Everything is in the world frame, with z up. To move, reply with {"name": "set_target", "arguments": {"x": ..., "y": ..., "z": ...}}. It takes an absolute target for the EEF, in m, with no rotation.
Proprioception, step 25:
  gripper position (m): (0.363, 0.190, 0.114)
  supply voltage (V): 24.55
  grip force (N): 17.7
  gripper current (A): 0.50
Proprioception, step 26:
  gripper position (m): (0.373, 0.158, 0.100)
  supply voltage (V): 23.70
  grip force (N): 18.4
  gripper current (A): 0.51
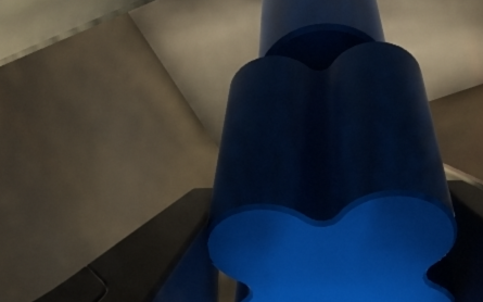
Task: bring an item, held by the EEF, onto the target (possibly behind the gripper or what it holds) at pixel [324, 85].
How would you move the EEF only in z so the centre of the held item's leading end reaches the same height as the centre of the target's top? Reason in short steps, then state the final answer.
Now at (0.373, 0.158, 0.100)
Move by (0.000, 0.000, -0.013)
x: 0.373 + 0.000 = 0.373
y: 0.158 + 0.000 = 0.158
z: 0.100 - 0.013 = 0.087
=> {"name": "set_target", "arguments": {"x": 0.373, "y": 0.158, "z": 0.087}}

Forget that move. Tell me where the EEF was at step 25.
(0.363, 0.190, 0.114)

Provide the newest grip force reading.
18.4 N

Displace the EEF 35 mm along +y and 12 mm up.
{"name": "set_target", "arguments": {"x": 0.373, "y": 0.193, "z": 0.112}}
